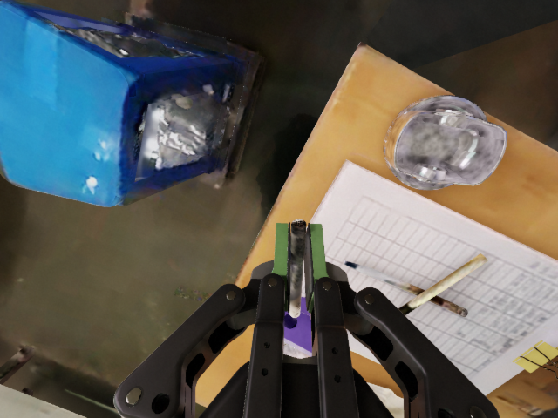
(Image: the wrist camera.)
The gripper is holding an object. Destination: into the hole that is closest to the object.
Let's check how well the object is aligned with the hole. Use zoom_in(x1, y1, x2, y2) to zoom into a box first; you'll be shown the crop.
zoom_in(250, 260, 350, 360)
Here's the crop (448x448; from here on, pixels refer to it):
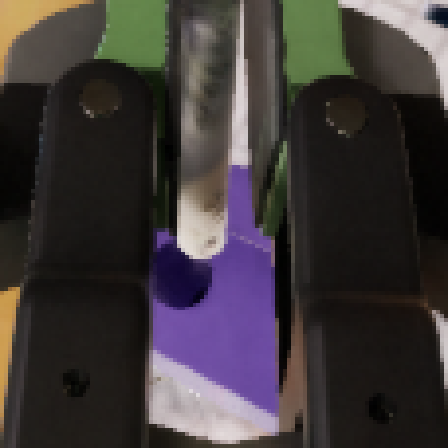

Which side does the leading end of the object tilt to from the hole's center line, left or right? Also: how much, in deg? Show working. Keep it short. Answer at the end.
Leading end at [200, 236]
50 mm back along its center line: [207, 71]
If it were straight, that would be at [139, 147]
The difference has a component of 66.0 px right
At about 6.42 px/mm, that's 66.0 / 6.42 = 10.3 mm
Its back end leans asin(10.3 / 50) = 12° that way, so its leading end points left
So: Left, 12°

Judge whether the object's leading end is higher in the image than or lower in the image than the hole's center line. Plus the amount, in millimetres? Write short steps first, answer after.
Leading end at [200, 236], hole at [179, 273]
Gap along the axis ≈ 12.5 mm
Pushed straight in, it lands at [212, 253]
Its miss has a component of 18.1 px toward the top of the picture
Scale that way ≈ 5.51 px/mm
Offset = 18.1 / 5.51 = 3.3 mm
So: Higher, 3.3 mm

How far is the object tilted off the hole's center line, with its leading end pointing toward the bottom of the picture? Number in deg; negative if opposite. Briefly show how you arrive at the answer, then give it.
Leading end at [200, 236]
50 mm back along its center line: [207, 71]
If it were straight, that would be at [139, 147]
The difference has a component of 76.6 px toward the top of the picture
At about 6.38 px/mm, that's 76.6 / 6.38 = 12.0 mm
Its back end leans asin(12.0 / 50) = 14° that way, so its leading end points toward the bottom of the picture
So: 14
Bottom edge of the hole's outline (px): [180, 309]
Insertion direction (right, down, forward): [0.23, 0.58, 0.78]
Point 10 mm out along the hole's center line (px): [169, 260]
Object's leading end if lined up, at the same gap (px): [166, 257]
